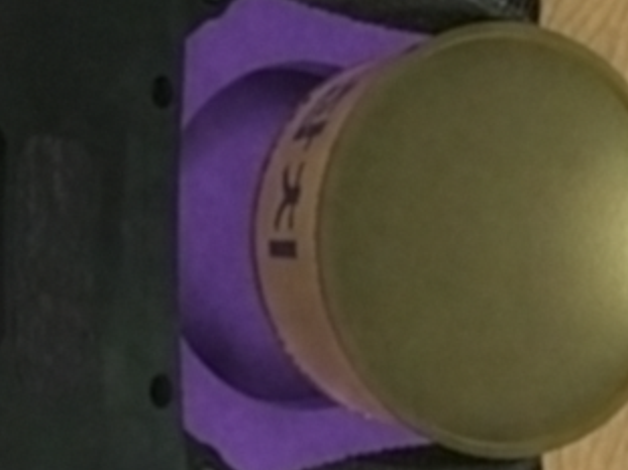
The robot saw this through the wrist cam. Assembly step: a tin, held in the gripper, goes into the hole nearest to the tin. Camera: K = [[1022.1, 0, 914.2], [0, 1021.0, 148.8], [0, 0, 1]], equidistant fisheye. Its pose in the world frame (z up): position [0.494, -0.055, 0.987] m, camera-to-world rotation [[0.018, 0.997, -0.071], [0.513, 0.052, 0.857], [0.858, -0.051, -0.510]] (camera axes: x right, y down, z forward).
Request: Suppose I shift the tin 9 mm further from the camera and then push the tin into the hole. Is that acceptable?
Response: Not yet. That move goes the wrong way. Swing the tin's rear end 5° further from the camera, pivoting on its leading end. Move the tin 9 mm nearer to the camera. Then push it straight in.
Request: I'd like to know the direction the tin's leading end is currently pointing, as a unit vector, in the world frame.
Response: [0.01, 0.09, -1.00]
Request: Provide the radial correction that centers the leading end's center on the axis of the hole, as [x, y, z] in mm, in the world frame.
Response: [-0.3, -8.6, 0.0]
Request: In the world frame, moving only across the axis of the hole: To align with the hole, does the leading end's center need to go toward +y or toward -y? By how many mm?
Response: 9 mm -y
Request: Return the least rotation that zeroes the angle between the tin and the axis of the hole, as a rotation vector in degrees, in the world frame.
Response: [-5, 1, 0]
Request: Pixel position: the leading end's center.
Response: x=421, y=239
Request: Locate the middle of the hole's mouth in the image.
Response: x=312, y=236
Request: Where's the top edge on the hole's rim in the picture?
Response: x=321, y=61
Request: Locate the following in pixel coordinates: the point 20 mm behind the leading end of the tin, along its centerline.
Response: x=467, y=239
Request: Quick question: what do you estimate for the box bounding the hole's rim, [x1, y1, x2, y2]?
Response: [153, 61, 452, 410]
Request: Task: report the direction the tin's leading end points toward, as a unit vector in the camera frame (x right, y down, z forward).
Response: [-0.81, 0.07, 0.59]
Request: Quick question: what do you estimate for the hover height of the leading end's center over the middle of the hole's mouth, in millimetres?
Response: 34
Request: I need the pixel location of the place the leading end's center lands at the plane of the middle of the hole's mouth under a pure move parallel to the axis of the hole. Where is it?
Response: x=345, y=237
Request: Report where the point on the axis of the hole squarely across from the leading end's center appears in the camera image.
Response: x=385, y=238
